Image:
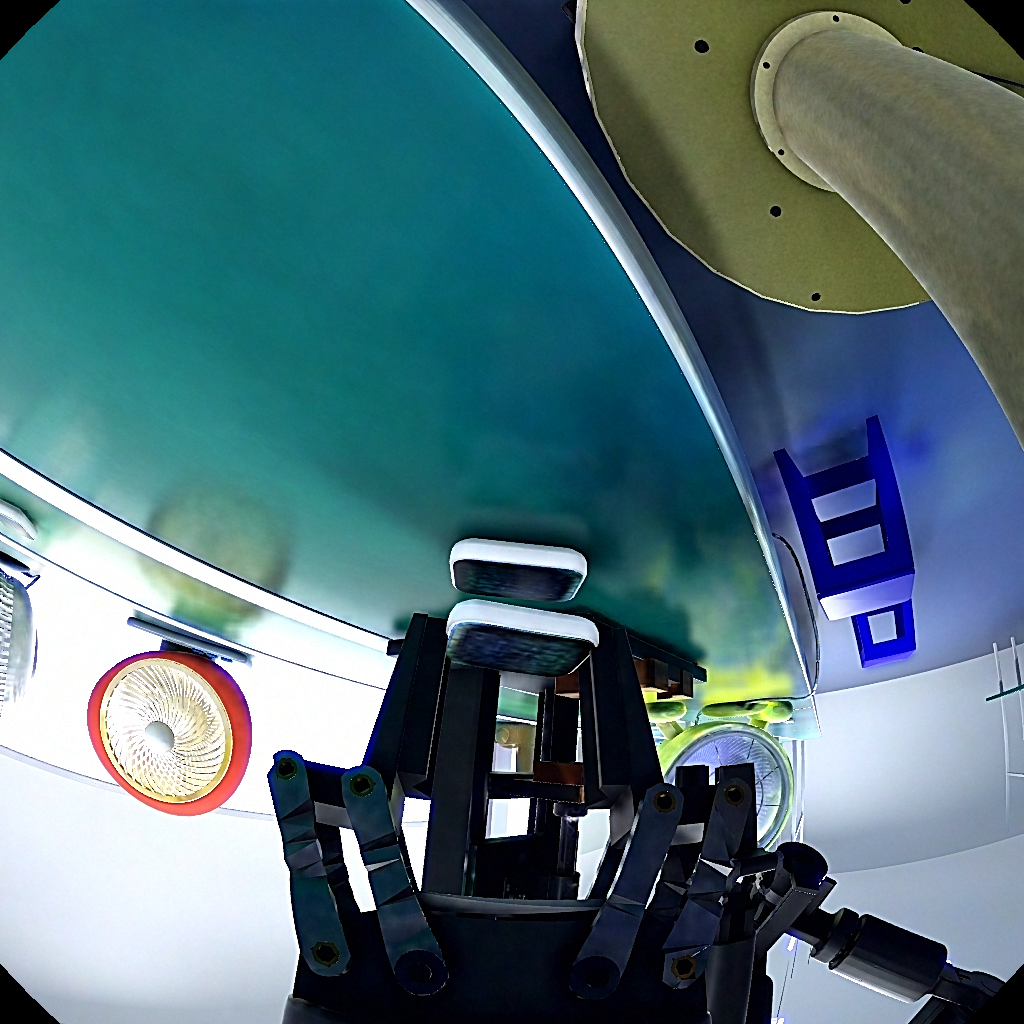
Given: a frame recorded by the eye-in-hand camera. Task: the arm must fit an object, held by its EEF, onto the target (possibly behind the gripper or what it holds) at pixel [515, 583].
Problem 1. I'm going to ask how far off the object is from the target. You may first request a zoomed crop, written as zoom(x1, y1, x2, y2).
zoom(460, 510, 710, 760)
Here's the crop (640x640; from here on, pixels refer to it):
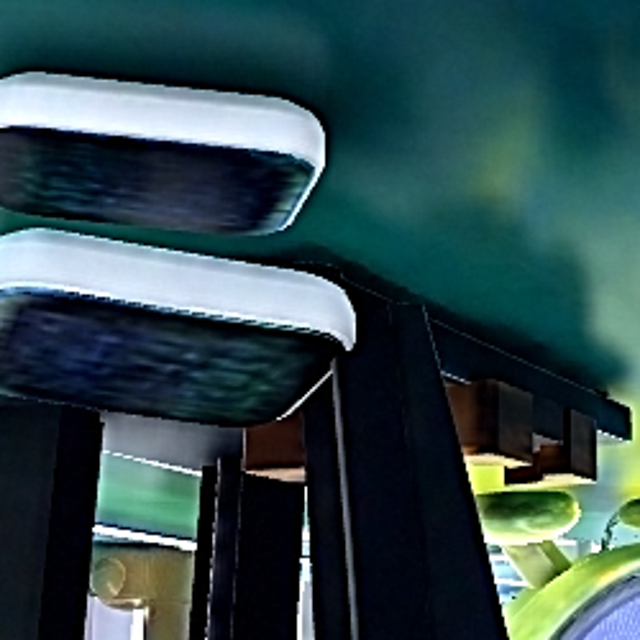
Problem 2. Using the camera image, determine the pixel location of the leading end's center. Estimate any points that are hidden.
(149, 294)
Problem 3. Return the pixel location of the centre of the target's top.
(142, 189)
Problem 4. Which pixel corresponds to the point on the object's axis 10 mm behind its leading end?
(144, 363)
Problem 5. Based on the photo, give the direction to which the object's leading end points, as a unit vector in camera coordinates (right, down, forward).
[0.06, -0.76, 0.64]
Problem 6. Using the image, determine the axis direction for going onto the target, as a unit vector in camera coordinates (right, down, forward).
[0.08, -0.87, 0.49]
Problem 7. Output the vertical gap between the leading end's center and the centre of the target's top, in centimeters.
1.73
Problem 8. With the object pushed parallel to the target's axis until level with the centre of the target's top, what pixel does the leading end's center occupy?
(158, 172)
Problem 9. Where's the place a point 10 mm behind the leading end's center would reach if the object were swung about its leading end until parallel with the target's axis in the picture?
(142, 368)
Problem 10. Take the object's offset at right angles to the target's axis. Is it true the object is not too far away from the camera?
Yes
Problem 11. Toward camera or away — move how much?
7.1 mm away from the camera.
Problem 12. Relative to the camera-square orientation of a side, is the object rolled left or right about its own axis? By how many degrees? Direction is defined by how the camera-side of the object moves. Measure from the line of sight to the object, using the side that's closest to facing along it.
13° right
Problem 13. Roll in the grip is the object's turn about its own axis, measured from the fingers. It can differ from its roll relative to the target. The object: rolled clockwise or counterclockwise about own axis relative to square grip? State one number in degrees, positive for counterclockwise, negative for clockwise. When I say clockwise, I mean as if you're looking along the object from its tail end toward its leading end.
-10
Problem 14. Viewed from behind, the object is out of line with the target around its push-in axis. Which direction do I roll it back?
Counterclockwise
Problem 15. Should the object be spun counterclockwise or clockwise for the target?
Counterclockwise
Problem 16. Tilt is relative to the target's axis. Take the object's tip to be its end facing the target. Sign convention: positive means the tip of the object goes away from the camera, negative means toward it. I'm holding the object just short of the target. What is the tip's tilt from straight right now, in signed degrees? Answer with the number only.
11
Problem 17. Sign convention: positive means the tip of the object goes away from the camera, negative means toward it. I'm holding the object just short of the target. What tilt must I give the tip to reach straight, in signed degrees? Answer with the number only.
-11
